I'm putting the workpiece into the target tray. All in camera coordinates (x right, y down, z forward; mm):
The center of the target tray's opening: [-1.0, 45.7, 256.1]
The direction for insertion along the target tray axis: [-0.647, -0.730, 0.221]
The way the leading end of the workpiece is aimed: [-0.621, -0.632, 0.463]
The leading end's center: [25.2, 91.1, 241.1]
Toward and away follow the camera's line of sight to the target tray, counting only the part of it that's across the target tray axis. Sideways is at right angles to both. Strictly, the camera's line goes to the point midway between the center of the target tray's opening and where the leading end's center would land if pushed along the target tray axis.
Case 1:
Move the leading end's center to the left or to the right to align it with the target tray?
Right
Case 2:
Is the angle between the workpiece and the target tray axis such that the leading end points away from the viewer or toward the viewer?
Away
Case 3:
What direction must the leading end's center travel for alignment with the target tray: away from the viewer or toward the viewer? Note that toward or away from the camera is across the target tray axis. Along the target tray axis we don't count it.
Away
